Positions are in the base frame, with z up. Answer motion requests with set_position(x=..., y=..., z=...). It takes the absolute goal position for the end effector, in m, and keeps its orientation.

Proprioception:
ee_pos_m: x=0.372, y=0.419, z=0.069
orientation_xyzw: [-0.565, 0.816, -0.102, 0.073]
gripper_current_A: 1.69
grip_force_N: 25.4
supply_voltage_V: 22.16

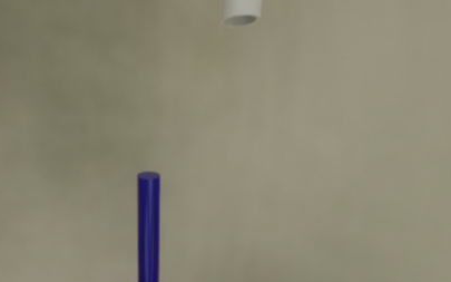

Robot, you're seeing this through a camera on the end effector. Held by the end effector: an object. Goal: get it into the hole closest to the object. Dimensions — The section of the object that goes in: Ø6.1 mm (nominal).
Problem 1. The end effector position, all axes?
x=0.372, y=0.419, z=0.069
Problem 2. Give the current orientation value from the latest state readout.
[-0.565, 0.816, -0.102, 0.073]
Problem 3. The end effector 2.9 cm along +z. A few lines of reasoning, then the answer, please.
Now at x=0.372, y=0.419, z=0.069
Move by x=0.000, y=0.000, z=0.029
x: 0.372 + 0.000 = 0.372
y: 0.419 + 0.000 = 0.419
z: 0.069 + 0.029 = 0.098
So: set_position(x=0.372, y=0.419, z=0.098)
